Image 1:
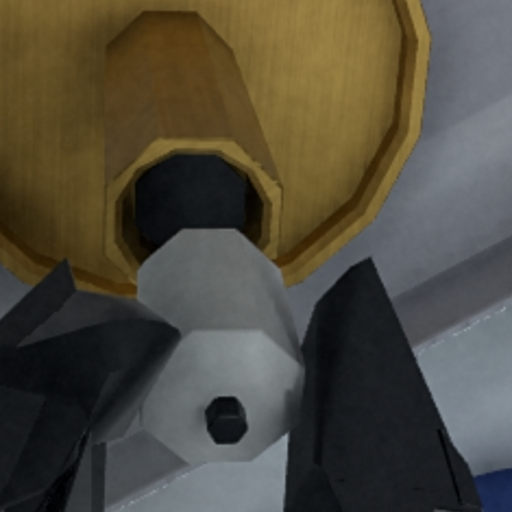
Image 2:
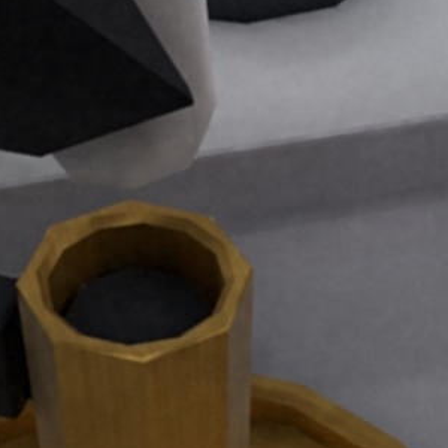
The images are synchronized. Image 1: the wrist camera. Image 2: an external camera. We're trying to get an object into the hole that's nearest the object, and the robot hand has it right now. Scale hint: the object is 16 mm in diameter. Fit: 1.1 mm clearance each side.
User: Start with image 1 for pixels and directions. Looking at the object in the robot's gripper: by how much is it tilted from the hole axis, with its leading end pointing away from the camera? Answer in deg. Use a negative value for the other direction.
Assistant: -4.9
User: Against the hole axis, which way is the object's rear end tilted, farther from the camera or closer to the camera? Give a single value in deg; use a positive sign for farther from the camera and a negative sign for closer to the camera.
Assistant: +4.9
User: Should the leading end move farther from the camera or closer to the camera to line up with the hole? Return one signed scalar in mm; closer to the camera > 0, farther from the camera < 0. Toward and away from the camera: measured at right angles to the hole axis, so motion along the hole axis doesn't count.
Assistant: -0.1
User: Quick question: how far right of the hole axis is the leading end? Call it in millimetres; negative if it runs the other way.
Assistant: +0.4
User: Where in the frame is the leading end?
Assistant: [206, 282]
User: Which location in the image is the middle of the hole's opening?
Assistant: [193, 222]
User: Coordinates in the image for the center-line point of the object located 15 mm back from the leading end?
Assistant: [217, 357]
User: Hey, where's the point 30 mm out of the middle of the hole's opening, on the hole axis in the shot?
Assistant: [212, 336]
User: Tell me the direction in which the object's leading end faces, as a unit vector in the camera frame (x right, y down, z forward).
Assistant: [-0.11, -0.45, 0.89]
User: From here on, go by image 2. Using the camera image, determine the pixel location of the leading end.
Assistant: [128, 142]
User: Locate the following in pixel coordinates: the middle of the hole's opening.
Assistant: [136, 274]
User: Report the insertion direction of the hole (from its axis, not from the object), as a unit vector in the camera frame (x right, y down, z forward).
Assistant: [-0.02, 0.68, 0.74]
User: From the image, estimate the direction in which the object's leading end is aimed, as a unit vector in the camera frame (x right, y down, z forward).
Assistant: [0.06, 0.69, 0.72]
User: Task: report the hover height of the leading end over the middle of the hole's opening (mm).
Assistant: 17.5
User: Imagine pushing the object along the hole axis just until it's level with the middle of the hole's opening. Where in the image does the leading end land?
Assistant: [136, 277]
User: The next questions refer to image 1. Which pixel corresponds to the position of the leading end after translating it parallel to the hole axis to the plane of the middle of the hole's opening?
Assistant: [195, 221]
